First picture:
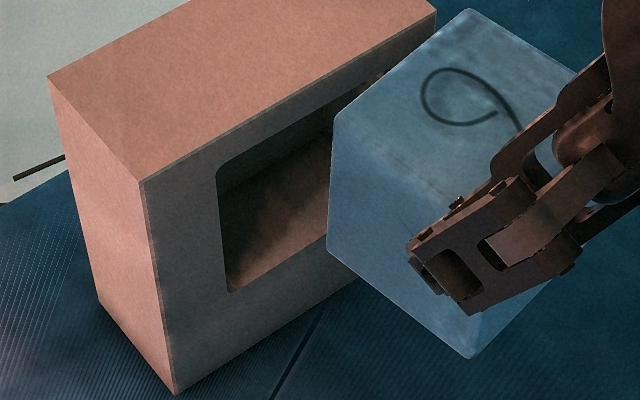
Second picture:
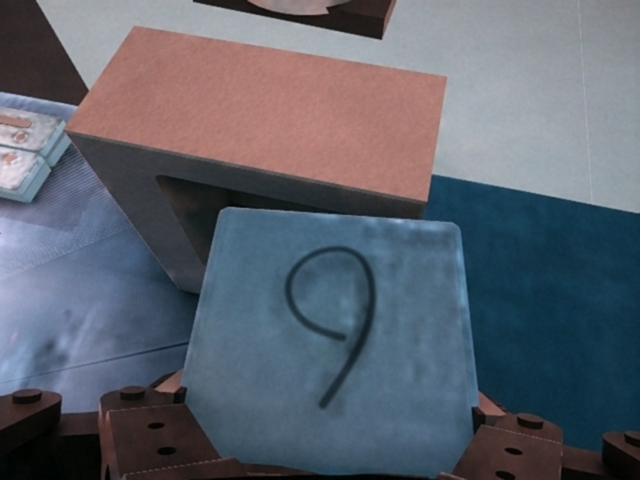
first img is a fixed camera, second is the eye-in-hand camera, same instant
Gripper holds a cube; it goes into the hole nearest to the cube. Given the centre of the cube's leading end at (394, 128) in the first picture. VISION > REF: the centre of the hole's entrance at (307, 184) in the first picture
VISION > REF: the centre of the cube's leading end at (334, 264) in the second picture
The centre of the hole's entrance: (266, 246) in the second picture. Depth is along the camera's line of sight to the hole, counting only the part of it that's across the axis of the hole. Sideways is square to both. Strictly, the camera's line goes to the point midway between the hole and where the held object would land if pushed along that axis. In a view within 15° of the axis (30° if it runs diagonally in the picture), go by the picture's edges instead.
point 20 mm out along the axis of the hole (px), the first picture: (343, 221)
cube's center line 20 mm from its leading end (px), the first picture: (439, 160)
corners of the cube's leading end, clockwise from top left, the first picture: (330, 115), (469, 1), (446, 139), (322, 249)
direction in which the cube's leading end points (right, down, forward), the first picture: [-0.74, -0.55, 0.39]
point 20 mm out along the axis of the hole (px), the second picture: (251, 291)
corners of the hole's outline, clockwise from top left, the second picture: (152, 172), (362, 215), (350, 300), (203, 266)
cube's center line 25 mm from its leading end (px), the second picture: (331, 333)
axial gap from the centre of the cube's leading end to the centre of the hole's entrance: 9.4 mm
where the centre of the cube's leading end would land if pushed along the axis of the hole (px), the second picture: (340, 241)
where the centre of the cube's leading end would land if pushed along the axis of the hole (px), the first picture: (376, 112)

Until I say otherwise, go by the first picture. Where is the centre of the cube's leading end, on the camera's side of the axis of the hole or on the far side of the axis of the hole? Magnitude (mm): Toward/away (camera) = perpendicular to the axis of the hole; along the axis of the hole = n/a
1.7 mm to the camera's side

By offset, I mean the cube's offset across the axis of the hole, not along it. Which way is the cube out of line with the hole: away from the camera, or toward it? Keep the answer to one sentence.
It is out of line toward the camera.

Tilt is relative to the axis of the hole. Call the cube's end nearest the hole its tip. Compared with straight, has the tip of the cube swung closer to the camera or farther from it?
closer

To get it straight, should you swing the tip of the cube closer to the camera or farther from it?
farther

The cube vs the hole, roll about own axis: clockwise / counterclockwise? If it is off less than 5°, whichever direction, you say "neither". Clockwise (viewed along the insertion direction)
neither

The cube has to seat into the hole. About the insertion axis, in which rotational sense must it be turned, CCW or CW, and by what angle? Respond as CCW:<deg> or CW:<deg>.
CCW:2

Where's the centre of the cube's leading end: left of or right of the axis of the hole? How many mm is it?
34.5 mm right

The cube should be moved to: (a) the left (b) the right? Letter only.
a

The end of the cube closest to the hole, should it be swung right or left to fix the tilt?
It should be swung right.

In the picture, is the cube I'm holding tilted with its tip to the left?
Yes
